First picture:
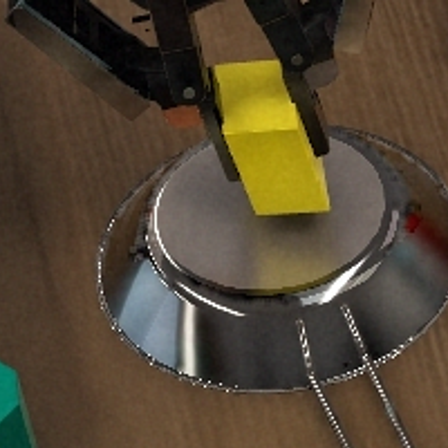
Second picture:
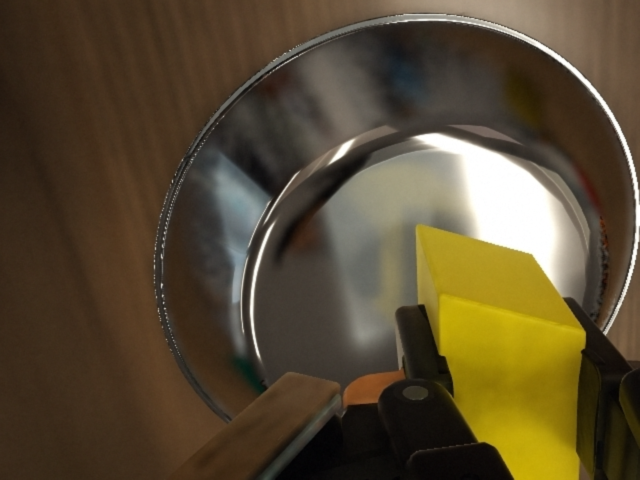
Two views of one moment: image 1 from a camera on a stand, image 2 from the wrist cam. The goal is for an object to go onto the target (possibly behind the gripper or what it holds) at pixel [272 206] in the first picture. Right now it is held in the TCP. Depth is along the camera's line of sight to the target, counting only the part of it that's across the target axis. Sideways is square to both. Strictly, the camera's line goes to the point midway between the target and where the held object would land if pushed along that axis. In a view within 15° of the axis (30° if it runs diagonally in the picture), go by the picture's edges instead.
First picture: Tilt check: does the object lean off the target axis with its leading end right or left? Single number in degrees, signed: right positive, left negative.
10

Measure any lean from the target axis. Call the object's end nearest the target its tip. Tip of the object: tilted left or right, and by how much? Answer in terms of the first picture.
Right by 10°

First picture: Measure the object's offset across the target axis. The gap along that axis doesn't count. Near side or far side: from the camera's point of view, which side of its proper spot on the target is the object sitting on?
Far side

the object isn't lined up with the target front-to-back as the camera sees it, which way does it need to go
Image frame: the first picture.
forward, toward the camera

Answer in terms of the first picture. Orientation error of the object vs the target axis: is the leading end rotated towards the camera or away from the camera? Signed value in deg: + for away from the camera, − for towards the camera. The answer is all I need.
-4

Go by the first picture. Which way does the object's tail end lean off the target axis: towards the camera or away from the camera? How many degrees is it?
4° away
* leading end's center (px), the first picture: (288,178)
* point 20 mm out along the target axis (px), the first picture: (266,167)
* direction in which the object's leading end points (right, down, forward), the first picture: [0.31, 0.66, 0.68]
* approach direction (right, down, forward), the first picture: [0.13, 0.65, 0.75]
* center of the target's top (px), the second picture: (433,308)
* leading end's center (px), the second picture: (474,315)
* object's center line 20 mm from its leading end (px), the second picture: (490,356)
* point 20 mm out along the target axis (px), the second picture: (459,349)
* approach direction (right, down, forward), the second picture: [-0.17, -0.39, 0.91]
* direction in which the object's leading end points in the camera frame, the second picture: [0.02, -0.34, 0.94]
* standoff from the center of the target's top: 10.3 mm
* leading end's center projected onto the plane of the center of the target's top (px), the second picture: (460,296)
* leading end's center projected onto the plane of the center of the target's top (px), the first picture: (291,199)
